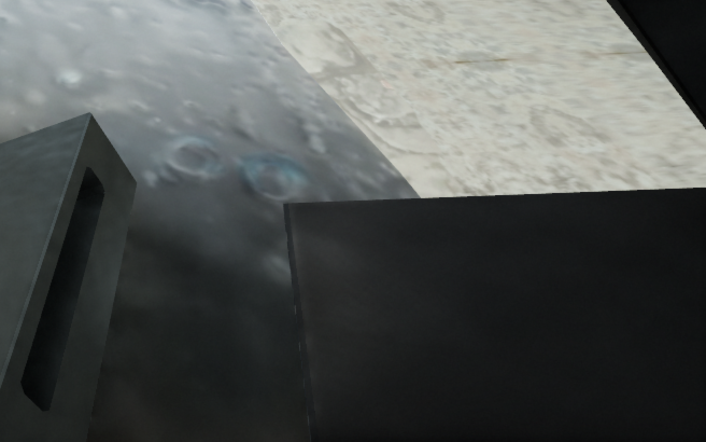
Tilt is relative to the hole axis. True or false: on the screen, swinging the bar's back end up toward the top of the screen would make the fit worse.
False

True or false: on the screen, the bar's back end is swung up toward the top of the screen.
False

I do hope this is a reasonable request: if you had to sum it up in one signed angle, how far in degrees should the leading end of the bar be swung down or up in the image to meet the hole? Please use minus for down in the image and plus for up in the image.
-10.9°

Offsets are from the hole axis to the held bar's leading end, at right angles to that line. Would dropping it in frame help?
No

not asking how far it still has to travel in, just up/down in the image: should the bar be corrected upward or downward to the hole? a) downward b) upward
b

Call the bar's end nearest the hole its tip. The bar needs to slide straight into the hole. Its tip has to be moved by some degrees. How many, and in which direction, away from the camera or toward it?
13.7 degrees, away from the camera.
